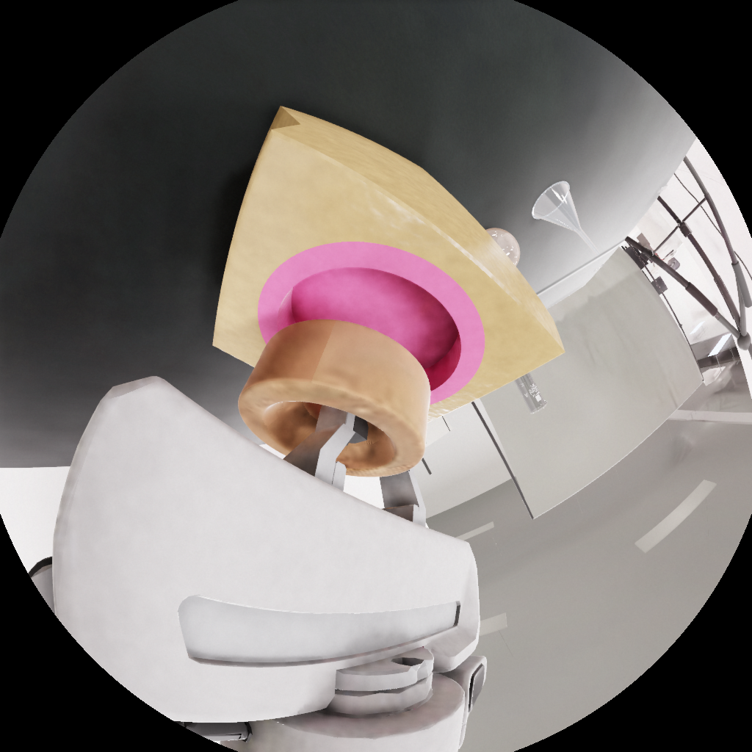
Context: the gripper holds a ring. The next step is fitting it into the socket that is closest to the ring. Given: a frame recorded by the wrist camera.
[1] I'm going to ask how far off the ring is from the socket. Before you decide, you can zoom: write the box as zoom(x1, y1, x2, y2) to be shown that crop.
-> zoom(140, 160, 550, 570)
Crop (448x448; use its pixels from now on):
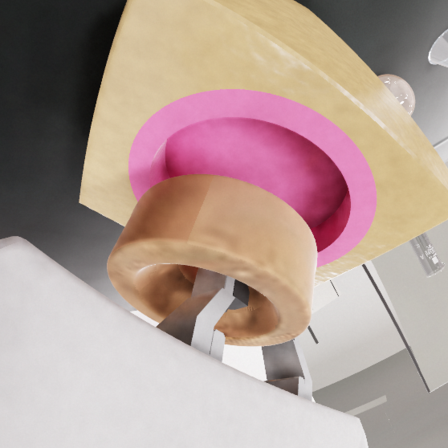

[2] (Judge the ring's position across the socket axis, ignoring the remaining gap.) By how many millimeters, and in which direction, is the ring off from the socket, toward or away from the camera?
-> 13.8 mm away from the camera

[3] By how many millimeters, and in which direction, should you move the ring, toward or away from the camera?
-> 13.8 mm toward the camera

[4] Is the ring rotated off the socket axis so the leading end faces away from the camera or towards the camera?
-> away

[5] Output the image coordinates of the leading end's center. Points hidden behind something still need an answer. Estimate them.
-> [222, 246]

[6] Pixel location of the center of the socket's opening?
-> [245, 207]

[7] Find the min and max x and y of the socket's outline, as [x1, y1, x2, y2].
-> [149, 117, 350, 263]

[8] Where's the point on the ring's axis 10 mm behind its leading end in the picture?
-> [216, 265]

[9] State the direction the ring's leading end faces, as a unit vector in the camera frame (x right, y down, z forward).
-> [0.17, -0.76, 0.63]

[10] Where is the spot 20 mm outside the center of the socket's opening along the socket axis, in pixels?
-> [235, 246]

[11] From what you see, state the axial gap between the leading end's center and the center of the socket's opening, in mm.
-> 12.9 mm

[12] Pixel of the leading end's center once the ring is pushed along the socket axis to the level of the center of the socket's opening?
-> [229, 223]
